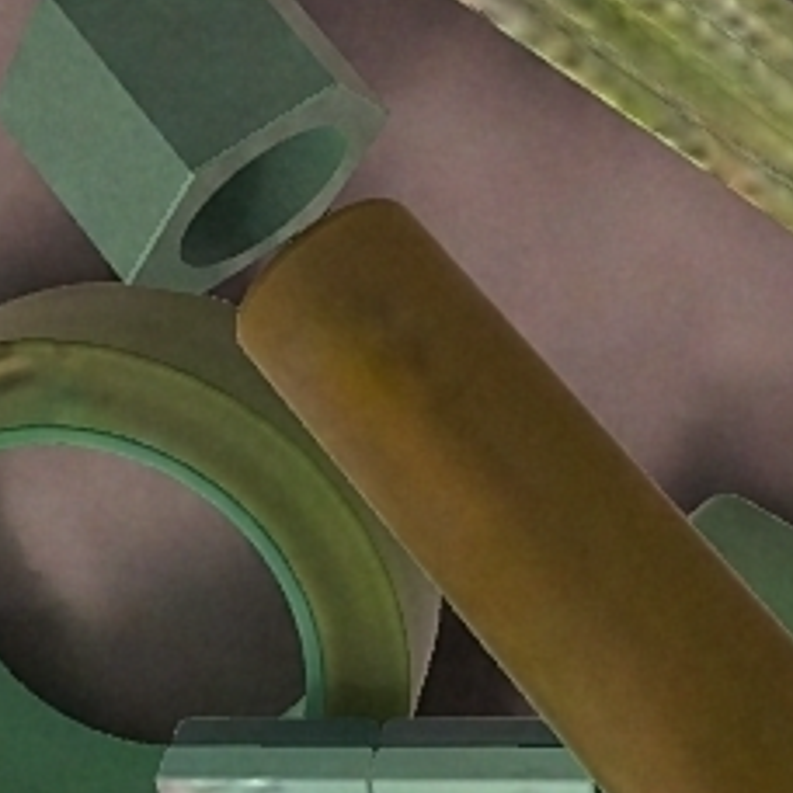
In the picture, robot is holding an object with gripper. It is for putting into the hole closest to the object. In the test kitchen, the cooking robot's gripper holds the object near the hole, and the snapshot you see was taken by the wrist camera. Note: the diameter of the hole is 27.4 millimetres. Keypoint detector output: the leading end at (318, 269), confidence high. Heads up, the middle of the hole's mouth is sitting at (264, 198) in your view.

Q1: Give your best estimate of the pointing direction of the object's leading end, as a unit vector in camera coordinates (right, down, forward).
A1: [-0.62, -0.71, 0.32]
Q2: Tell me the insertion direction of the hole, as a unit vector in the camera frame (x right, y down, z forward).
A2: [-0.62, -0.76, 0.21]
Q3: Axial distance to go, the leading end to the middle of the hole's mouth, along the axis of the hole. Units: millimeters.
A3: 16.0 mm
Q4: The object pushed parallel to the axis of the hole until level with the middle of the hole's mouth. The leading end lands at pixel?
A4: (241, 174)
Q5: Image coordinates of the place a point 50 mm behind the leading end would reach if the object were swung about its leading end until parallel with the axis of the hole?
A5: (578, 590)
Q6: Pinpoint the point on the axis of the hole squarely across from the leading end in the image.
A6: (337, 288)
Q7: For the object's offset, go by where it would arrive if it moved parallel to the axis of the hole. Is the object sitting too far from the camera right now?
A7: No
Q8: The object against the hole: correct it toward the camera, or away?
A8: away
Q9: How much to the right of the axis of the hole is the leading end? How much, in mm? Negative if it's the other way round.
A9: -0.4
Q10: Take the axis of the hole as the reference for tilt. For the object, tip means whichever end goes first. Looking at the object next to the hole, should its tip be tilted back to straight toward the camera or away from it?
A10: Its tip should be tilted back toward the camera.
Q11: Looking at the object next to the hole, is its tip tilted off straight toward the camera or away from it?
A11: Its tip is tilted off away from the camera.
